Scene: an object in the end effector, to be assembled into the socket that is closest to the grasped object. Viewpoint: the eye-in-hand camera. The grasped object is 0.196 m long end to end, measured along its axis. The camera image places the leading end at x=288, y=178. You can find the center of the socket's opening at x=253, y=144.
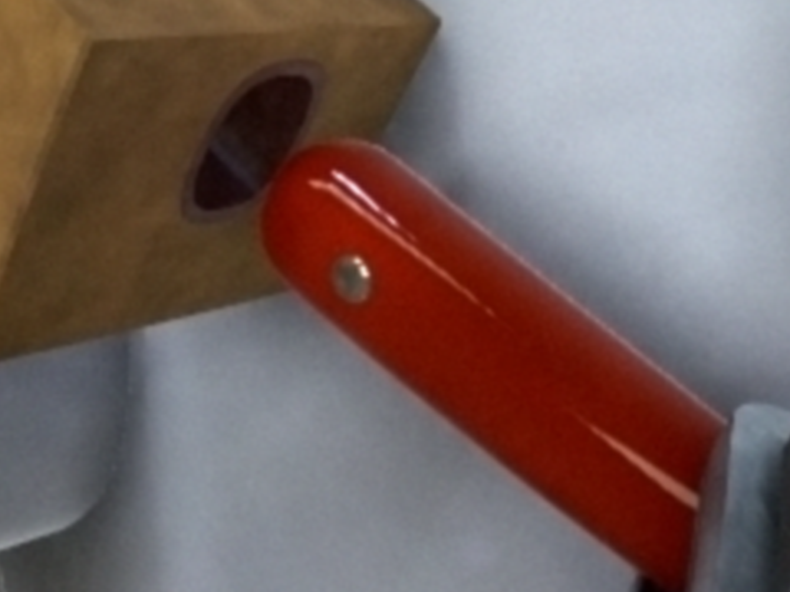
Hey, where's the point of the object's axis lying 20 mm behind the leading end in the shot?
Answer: x=417, y=285
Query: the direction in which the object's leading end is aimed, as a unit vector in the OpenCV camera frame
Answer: [-0.74, -0.47, 0.49]
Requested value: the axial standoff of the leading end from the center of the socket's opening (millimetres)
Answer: 6.1
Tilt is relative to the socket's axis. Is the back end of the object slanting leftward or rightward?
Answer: It slants rightward.
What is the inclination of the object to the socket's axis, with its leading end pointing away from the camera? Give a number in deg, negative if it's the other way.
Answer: 4
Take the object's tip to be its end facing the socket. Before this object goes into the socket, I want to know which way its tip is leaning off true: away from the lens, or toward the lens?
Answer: Away from the lens
